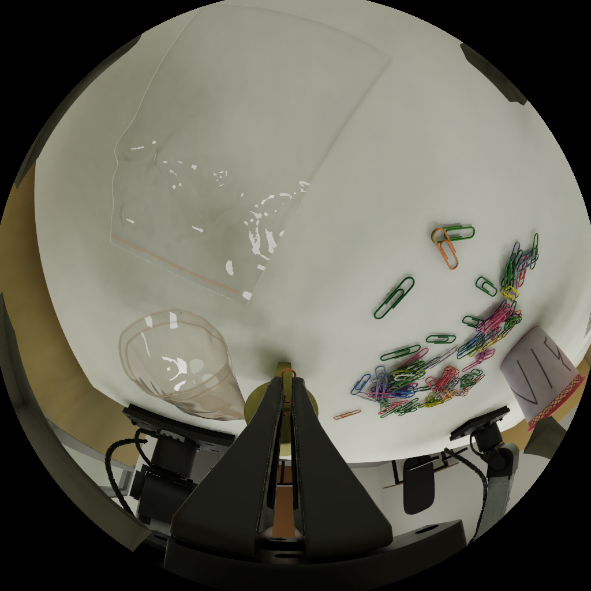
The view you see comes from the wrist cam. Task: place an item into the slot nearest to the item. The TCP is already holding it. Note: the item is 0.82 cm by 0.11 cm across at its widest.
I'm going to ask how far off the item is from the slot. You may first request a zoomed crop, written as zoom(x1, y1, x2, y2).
zoom(240, 360, 340, 460)
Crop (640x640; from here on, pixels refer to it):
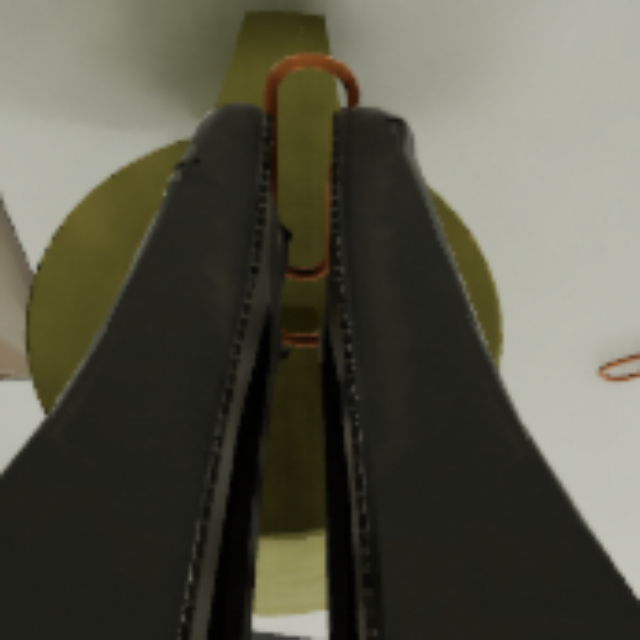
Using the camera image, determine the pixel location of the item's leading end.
(299, 344)
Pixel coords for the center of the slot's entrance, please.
(263, 317)
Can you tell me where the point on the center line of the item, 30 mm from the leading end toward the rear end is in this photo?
(304, 69)
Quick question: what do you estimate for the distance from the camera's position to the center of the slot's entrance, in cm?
12.5 cm
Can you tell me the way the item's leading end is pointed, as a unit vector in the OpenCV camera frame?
[-0.04, 0.96, 0.28]
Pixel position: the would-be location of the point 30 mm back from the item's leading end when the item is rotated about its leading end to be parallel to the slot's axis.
(301, 165)
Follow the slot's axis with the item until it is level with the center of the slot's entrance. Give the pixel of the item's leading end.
(299, 367)
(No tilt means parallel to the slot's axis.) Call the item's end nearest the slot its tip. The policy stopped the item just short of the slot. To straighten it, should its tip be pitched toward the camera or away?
Its tip should be pitched away from the camera.
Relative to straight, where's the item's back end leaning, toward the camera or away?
It's leaning away from the camera.
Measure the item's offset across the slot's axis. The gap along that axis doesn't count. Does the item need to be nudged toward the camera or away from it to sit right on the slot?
Away from it
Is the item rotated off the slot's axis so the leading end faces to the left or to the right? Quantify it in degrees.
Left, 1°
